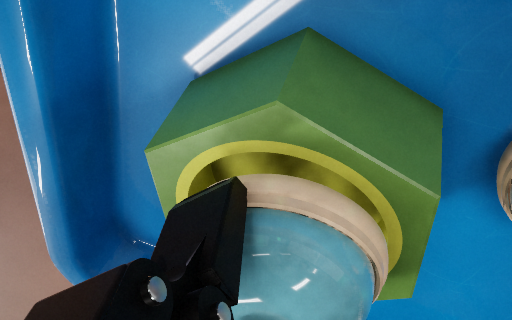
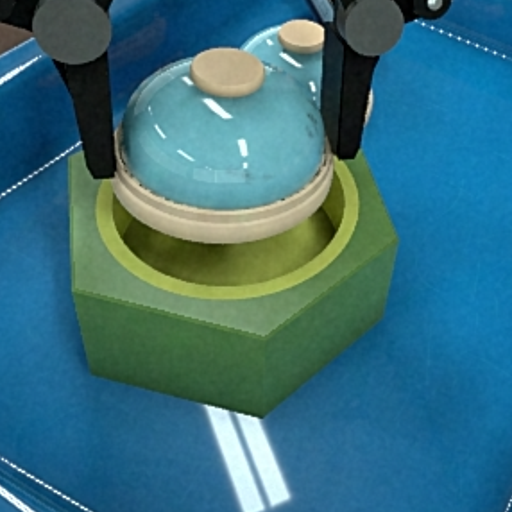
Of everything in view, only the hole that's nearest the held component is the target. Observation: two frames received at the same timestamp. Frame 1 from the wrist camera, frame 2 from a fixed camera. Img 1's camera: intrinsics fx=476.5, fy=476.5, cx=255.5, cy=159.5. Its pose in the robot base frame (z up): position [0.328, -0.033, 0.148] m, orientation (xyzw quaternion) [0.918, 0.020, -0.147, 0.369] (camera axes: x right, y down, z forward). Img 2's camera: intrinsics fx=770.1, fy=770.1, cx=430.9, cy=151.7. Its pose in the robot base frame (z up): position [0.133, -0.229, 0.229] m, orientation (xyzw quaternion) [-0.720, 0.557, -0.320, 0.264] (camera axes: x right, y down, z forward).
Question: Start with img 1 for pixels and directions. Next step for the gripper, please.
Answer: Tilt the held component's rear end 4 degrees left, pivoting on its leading end. Move the held component 2 mm left and 4 mm to the far side. Then slide it straight in.
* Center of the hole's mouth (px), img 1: x=282, y=228
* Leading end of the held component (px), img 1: x=284, y=242
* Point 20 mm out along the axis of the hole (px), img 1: x=267, y=276
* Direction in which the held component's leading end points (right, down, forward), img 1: [0.22, -0.69, 0.69]
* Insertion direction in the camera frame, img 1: [0.28, -0.67, 0.68]
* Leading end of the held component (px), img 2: x=224, y=170
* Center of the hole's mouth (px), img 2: x=232, y=196
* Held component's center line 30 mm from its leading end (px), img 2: x=227, y=91
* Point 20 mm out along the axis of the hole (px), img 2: x=232, y=150
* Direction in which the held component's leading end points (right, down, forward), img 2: [-0.19, 0.78, 0.60]
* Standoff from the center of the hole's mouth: 8 mm
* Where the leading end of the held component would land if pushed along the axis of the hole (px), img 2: x=225, y=188
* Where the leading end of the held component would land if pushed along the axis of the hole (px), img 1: x=289, y=223
